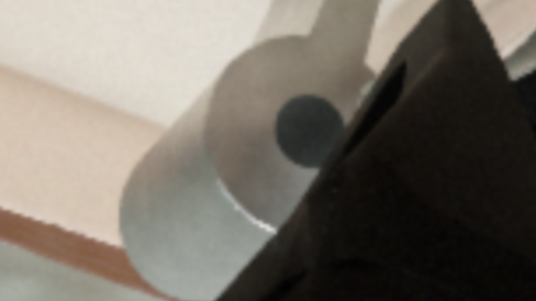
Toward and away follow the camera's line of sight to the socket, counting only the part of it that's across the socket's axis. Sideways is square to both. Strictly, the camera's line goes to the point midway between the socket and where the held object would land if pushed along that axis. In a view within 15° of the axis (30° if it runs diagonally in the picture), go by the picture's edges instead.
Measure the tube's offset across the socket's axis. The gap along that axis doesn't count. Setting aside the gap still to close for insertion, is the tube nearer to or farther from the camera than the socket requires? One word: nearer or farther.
farther

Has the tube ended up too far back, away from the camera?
Yes

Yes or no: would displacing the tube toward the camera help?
Yes

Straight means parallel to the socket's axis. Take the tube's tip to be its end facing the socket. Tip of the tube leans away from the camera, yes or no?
Yes

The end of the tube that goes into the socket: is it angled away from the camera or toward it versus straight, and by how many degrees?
Away from the camera, 3.8°

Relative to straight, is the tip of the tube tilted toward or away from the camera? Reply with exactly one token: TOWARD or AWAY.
AWAY

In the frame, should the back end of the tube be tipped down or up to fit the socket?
up

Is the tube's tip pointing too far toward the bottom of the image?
No
